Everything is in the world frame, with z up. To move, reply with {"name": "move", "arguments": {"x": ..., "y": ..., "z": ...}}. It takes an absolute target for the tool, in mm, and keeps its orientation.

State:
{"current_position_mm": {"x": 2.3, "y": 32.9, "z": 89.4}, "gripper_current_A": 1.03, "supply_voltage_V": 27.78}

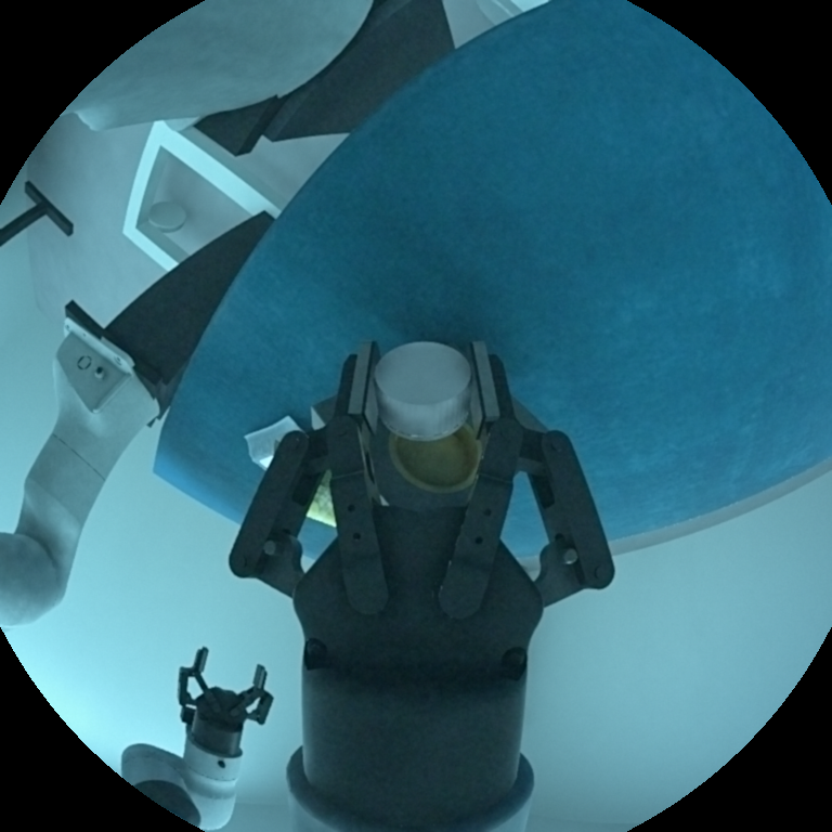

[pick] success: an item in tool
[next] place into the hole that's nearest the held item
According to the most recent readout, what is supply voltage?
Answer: 27.78 V
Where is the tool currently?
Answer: {"x": 2.3, "y": 32.9, "z": 89.4}
